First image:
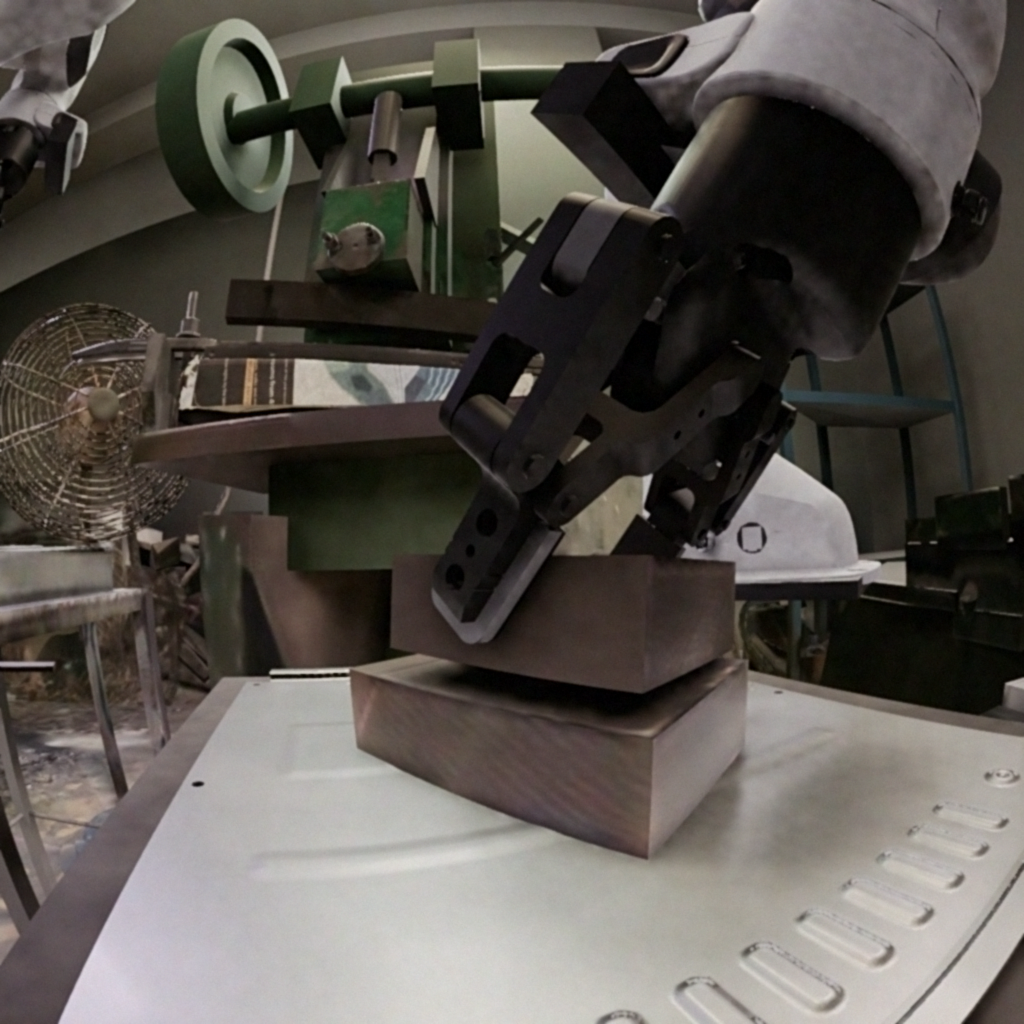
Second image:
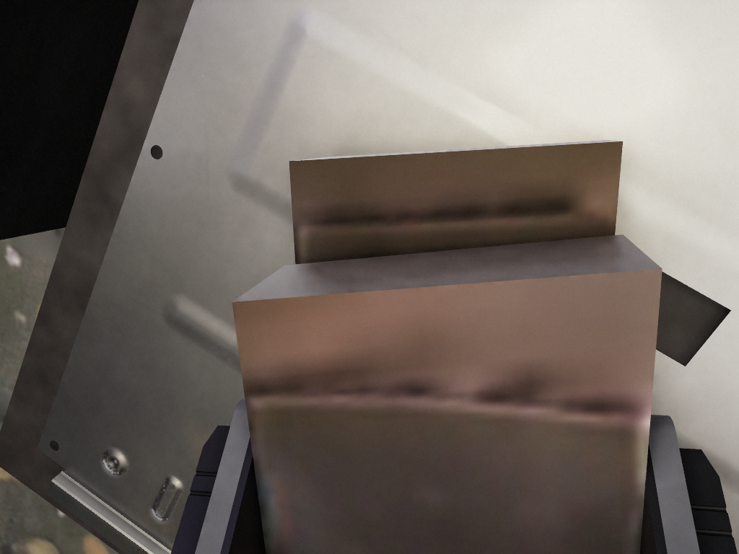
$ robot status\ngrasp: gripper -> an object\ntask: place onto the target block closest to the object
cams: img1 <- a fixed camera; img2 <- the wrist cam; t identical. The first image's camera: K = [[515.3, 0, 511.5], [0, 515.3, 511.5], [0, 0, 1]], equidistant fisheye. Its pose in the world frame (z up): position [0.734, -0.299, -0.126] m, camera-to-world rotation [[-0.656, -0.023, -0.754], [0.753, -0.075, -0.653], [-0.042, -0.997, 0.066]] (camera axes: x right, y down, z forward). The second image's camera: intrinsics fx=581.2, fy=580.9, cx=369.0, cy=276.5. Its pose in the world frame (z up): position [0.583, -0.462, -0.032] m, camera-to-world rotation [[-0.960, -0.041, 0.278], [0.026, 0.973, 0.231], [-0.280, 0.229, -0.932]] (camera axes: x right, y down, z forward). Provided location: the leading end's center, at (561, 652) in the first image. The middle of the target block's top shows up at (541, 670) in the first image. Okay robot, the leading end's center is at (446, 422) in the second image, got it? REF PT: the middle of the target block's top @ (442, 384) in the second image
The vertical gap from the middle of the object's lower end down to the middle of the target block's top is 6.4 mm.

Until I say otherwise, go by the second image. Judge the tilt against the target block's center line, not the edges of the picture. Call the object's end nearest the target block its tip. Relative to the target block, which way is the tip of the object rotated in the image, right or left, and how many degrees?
Left, 5 degrees

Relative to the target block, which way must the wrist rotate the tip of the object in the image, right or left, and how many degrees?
Right, 5 degrees

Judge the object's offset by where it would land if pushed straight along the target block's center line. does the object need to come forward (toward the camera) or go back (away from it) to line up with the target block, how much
forward, 5.9 mm

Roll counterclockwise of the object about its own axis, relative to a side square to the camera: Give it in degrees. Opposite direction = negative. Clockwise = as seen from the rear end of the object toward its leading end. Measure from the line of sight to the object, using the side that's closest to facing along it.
9

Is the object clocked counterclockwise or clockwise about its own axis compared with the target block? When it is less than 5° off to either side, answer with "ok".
ok

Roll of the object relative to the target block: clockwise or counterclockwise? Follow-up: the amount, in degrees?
1° counterclockwise
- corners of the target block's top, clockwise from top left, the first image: (344, 667), (490, 637), (750, 658), (653, 740)
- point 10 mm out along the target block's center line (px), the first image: (540, 641)
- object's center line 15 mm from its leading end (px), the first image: (563, 606)
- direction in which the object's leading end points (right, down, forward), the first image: [-0.03, 0.99, -0.11]
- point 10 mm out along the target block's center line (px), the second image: (435, 401)
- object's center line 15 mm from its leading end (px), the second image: (441, 455)
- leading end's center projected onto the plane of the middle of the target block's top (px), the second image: (450, 410)
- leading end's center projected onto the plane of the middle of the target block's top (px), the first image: (562, 671)
